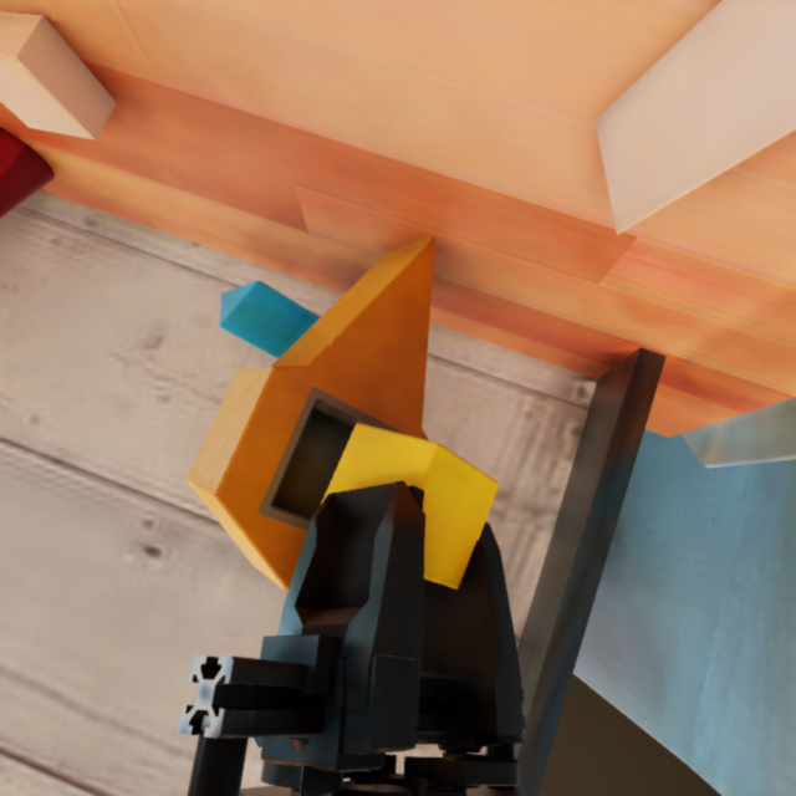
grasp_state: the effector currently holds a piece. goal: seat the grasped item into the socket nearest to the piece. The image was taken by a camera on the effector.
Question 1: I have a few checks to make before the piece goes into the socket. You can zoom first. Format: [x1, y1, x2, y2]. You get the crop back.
[200, 290, 490, 580]
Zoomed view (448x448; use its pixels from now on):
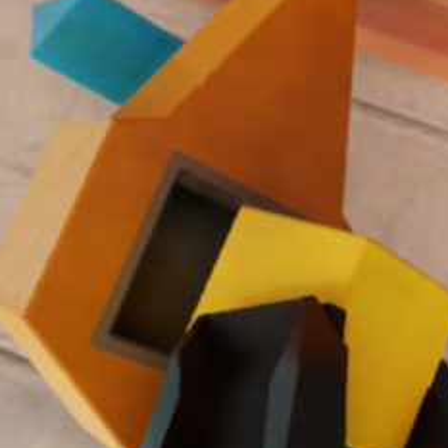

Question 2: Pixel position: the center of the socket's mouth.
[217, 281]

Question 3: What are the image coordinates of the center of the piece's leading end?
[261, 309]

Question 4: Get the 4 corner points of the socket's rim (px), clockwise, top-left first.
[179, 166], [311, 234], [253, 388], [106, 336]

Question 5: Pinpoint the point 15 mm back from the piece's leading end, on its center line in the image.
[322, 332]

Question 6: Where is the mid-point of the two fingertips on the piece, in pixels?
[328, 334]

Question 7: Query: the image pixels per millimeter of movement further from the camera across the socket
4.4

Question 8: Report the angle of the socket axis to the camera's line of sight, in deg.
31

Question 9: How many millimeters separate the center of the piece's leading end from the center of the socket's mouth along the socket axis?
17.0 mm

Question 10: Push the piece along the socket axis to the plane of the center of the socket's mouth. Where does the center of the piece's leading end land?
[214, 295]

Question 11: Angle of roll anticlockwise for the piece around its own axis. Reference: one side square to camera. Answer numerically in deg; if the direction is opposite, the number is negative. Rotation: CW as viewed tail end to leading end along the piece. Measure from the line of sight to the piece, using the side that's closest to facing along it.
-3

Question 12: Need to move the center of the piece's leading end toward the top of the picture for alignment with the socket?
Yes

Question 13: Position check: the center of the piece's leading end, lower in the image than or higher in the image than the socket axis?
Lower

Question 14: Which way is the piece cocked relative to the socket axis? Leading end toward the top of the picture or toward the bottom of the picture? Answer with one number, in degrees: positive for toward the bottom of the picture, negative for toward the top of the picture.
-3

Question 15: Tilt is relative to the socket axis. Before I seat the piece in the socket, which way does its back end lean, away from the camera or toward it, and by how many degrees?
Away from the camera, by 12 degrees.

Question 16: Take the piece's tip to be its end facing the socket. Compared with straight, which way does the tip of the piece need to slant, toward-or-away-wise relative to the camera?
Away from the camera
